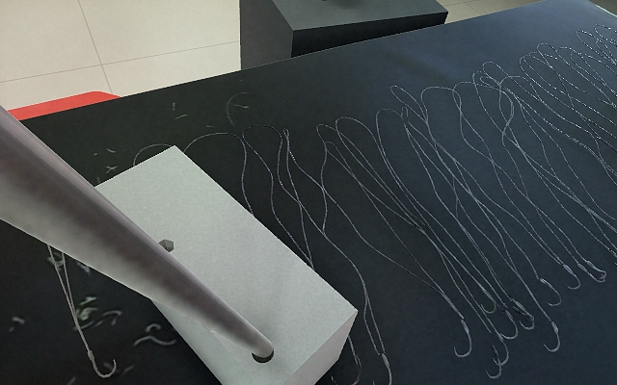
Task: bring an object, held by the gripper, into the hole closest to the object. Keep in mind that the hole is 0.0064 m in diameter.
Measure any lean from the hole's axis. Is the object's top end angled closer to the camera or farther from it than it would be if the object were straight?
It's angled closer to the camera.

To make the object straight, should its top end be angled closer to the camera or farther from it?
It should be angled farther from the camera.

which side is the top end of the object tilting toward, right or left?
left
